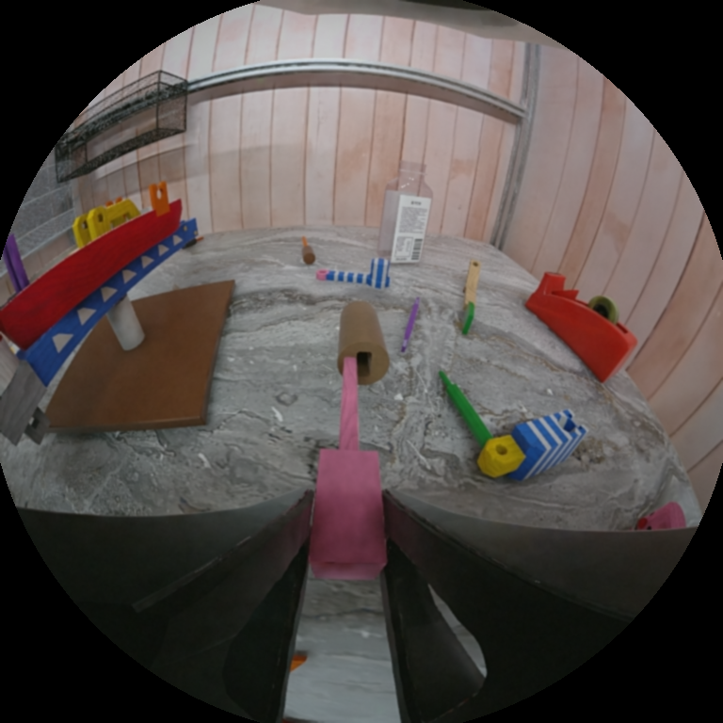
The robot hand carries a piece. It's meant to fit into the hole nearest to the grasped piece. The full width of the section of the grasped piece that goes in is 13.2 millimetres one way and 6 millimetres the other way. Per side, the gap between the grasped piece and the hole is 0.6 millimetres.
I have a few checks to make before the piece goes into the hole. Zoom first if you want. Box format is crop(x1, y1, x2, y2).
crop(310, 330, 410, 430)
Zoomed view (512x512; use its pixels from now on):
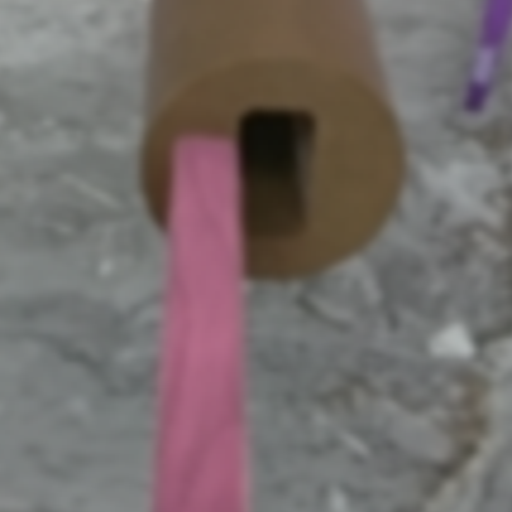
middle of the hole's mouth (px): (274, 175)
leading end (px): (204, 178)
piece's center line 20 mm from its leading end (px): (200, 306)
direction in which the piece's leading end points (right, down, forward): [-0.02, -0.51, 0.86]
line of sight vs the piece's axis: 31°
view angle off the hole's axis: 32°
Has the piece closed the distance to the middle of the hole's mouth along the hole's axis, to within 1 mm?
yes
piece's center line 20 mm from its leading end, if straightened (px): (206, 310)
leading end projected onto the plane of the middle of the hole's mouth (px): (204, 176)
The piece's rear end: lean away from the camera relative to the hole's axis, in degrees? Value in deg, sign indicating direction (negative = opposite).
-1
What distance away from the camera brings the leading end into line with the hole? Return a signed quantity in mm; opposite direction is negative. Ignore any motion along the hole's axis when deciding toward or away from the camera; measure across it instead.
0
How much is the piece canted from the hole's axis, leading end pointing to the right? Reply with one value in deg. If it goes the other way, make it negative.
1
